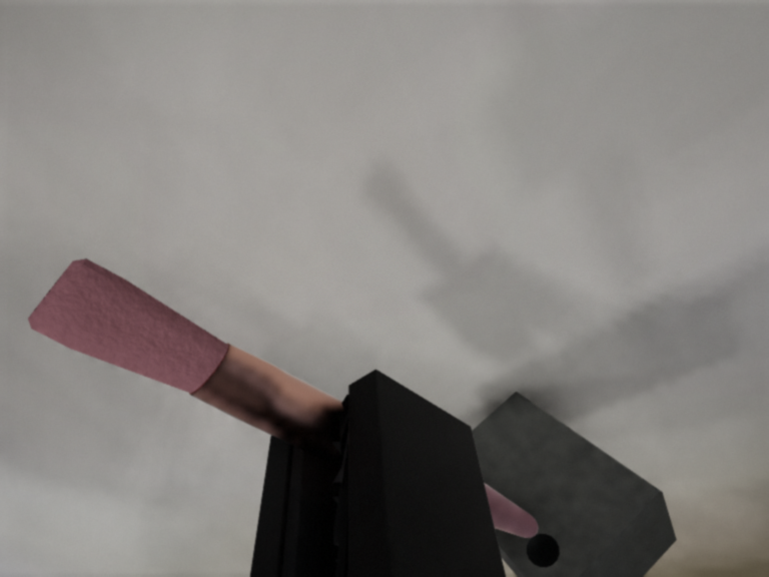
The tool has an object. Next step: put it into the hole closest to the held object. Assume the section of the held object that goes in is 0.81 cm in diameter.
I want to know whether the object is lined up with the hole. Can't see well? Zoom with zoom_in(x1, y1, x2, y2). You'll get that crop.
zoom_in(470, 427, 620, 577)
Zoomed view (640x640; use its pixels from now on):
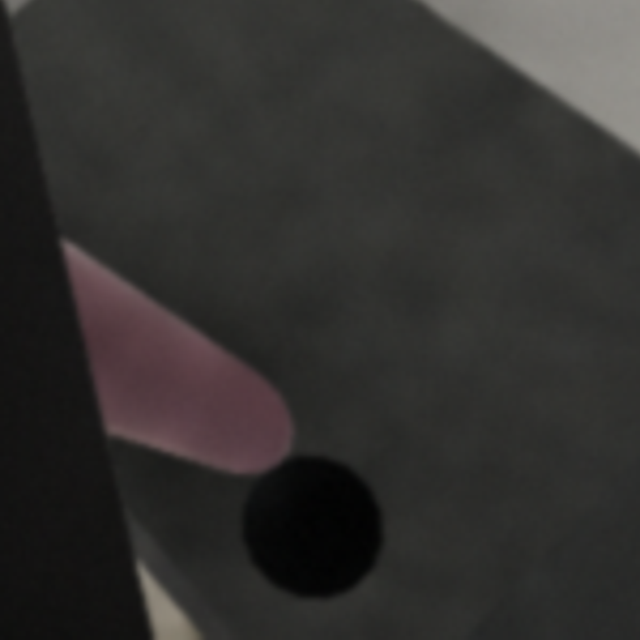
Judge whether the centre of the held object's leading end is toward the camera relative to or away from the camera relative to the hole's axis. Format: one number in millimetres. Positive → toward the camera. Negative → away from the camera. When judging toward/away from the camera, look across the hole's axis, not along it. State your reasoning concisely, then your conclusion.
Leading end at (266, 433), hole at (311, 525)
Gap along the axis ≈ 11.0 mm
Pushed straight in, it lands at (317, 521)
Its miss has a component of 0.7 px away from the camera
Scale that way ≈ 16.63 px/mm
Offset = 0.7 / 16.63 = 0.0 mm
Final answer: 0.0
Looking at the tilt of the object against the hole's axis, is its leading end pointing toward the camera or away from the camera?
Away
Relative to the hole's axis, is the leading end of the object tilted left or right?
Right
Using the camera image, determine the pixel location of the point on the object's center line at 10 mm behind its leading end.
(178, 390)
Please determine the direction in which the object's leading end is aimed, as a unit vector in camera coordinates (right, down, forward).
[0.67, 0.52, 0.53]
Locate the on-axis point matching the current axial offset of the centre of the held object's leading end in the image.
(259, 438)
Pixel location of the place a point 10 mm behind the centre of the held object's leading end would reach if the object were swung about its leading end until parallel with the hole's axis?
(215, 347)
